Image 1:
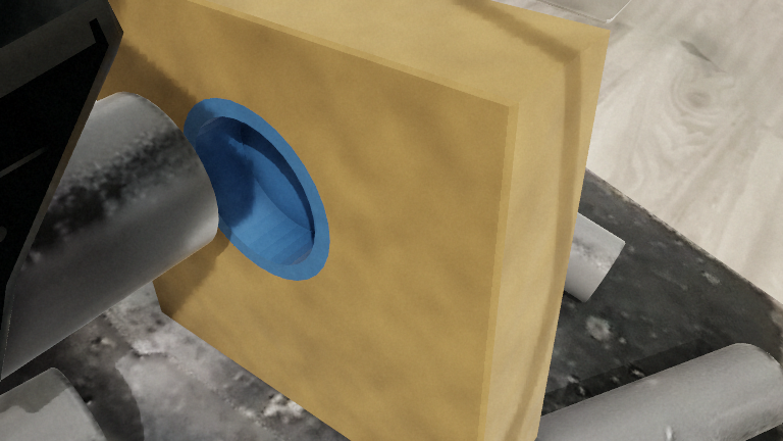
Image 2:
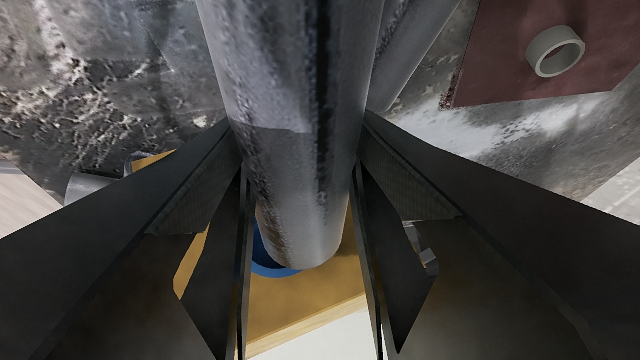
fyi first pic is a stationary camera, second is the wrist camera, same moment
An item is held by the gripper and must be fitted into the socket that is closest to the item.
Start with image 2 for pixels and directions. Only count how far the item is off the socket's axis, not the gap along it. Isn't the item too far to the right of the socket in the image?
Yes
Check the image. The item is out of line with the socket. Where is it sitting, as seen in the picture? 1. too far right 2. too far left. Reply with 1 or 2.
1
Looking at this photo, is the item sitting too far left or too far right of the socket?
It's sitting too far right.
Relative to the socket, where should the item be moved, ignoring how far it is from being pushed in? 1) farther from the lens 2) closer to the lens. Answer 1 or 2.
1
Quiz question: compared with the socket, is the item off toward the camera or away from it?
Toward it
